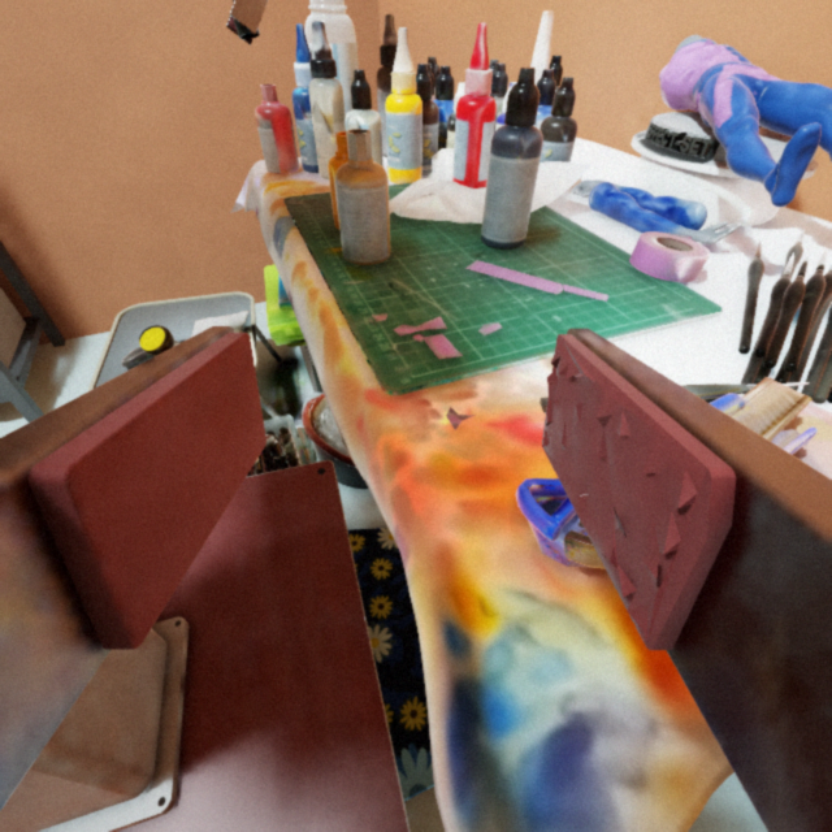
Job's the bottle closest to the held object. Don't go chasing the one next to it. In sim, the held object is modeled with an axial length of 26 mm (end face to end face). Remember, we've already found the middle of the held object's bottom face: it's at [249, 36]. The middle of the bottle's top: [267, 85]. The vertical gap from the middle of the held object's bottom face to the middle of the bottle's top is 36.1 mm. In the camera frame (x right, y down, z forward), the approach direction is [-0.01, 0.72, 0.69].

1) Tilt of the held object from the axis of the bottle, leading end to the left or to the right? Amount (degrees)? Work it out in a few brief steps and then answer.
Leading end at [249, 36]
10 mm back along its center line: [245, 22]
If it were straight, that would be at [246, 21]
The difference has a component of 1.5 px to the left
At about 1.15 px/mm, that's 1.5 / 1.15 = 1.3 mm
Its back end leans asin(1.3 / 10) = 7° that way, so its leading end points to the right
Answer: Right, 7°
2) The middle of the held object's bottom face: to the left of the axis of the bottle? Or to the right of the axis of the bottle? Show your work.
Leading end at [249, 36], bottle at [267, 85]
Gap along the axis ≈ 36.1 mm
Pushed straight on, it lands at [259, 85]
Its miss has a component of 8.5 px to the left
Scale that way ≈ 1.06 px/mm
Offset = 8.5 / 1.06 = 8.0 mm
Answer: Left
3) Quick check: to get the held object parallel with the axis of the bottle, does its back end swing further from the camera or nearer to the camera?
Nearer
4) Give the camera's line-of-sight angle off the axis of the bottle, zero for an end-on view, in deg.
83°
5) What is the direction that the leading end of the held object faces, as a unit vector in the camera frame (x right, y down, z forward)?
[0.20, 0.85, 0.49]
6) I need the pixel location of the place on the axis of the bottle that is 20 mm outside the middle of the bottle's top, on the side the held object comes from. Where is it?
[262, 58]
